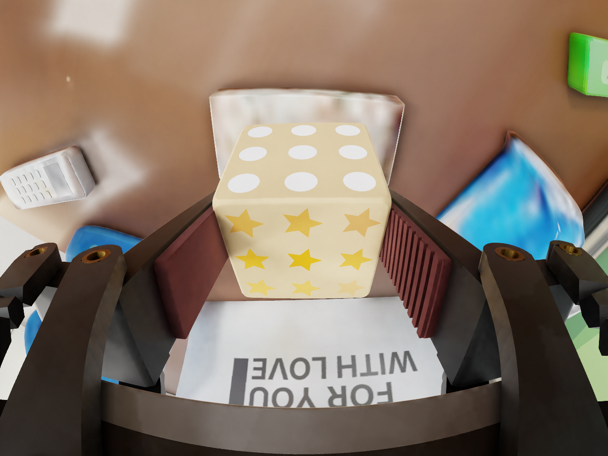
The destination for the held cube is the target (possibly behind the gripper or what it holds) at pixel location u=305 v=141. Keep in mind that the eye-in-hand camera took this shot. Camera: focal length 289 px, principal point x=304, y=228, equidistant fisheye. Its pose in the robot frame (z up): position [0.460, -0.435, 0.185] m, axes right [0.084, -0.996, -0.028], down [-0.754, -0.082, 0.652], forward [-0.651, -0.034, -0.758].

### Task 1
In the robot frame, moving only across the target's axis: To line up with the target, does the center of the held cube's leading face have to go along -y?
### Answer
No

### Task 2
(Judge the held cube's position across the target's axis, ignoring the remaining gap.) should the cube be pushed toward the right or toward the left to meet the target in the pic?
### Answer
toward the left

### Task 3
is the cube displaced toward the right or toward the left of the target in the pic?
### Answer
toward the right

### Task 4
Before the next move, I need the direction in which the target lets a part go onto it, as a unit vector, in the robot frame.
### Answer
[0.00, 0.00, -1.00]

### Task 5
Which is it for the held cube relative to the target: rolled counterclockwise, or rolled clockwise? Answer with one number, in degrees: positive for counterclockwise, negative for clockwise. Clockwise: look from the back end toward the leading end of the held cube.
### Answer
+3.4

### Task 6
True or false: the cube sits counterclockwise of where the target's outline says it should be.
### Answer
True.

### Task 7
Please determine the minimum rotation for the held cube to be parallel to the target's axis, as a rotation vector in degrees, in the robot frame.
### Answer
[-1, 4, 0]

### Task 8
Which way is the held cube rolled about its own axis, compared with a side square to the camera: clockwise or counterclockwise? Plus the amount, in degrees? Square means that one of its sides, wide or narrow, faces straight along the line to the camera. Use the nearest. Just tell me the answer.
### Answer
2.9 degrees counterclockwise

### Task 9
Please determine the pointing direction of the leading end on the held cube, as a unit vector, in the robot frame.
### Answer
[0.08, 0.01, -1.00]

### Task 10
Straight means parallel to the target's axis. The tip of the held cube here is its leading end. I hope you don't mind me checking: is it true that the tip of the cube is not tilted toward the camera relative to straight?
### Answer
No

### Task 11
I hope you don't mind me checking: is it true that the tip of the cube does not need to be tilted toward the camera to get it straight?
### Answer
Yes
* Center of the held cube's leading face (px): x=305, y=172
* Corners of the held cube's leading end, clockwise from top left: x=243, y=124, x=365, y=121, x=356, y=213, x=258, y=213
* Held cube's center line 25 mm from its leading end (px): x=304, y=204
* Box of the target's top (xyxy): [208, 96, 406, 187]
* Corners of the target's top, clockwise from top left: x=208, y=96, x=406, y=103, x=388, y=187, x=218, y=180
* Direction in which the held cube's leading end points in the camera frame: [0.02, -0.71, 0.71]
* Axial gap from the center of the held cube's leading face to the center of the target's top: 38.1 mm
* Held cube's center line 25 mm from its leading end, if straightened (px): x=304, y=200
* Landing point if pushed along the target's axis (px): x=307, y=142
